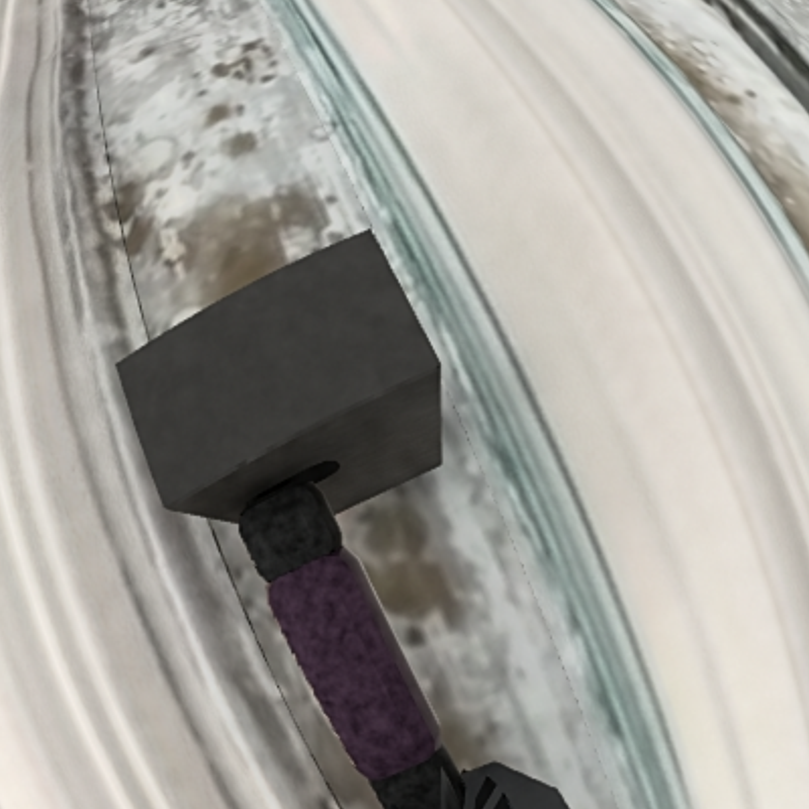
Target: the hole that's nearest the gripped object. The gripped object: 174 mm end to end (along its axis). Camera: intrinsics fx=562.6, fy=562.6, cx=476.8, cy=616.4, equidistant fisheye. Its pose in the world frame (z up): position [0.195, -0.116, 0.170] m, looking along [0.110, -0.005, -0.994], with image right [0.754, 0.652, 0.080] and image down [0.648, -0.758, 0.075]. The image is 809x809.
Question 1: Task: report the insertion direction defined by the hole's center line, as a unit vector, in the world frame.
[-0.91, 0.41, 0.00]

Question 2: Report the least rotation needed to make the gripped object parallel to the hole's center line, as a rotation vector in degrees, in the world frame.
[-3, -6, 1]

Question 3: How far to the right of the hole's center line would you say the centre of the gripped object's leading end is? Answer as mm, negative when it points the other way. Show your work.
Leading end at (272, 493), hole at (293, 485)
Gap along the axis ≈ 0.9 mm
Pushed straight in, it lands at (271, 489)
Its miss has a component of 21.8 px to the left
Scale that way ≈ 5.0 px/mm
Offset = 21.8 / 5.0 = 4.4 mm
=> -4.4

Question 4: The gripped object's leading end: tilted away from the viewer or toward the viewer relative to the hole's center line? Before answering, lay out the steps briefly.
Leading end at (272, 493)
50 mm back along its center line: (380, 717)
If it were straight, that would be at (382, 724)
The difference has a component of 5.9 px away from the viewer
At about 0.96 px/mm, that's 5.9 / 0.96 = 6.1 mm
Its back end leans asin(6.1 / 50) = 7° that way, so its leading end points toward the viewer
=> toward

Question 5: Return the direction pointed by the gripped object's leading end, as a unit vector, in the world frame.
[-0.90, 0.42, 0.12]

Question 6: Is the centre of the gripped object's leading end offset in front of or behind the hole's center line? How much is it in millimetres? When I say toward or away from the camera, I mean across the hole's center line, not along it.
4.8 mm in front

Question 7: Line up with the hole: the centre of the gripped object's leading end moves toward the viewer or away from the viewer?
away
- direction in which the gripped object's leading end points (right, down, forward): [-0.40, -0.89, -0.22]
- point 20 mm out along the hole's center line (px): (333, 574)
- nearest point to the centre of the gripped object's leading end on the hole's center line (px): (295, 489)
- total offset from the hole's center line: 6.5 mm
